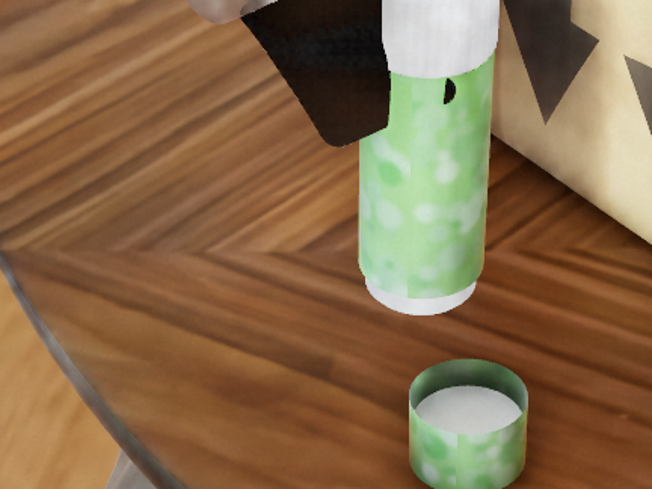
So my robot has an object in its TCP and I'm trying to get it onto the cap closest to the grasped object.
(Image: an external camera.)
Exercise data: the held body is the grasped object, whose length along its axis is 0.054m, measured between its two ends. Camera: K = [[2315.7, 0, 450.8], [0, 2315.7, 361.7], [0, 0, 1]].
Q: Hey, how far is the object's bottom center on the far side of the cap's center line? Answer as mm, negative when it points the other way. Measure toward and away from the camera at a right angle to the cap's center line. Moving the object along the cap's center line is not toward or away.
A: -0.5

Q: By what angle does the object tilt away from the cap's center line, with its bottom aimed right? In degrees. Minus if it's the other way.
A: -1

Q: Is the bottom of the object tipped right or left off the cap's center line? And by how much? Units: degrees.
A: 1 degree left

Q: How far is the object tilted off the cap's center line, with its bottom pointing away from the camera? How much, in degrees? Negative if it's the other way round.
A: 1
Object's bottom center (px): (420, 285)
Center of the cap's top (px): (468, 419)
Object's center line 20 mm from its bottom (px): (422, 174)
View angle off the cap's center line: 49 degrees
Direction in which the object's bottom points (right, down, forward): [-0.02, 0.76, 0.65]
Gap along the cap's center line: 26.5 mm
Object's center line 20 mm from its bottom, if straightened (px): (420, 173)
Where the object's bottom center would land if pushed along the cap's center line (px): (420, 420)
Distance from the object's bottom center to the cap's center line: 7.5 mm
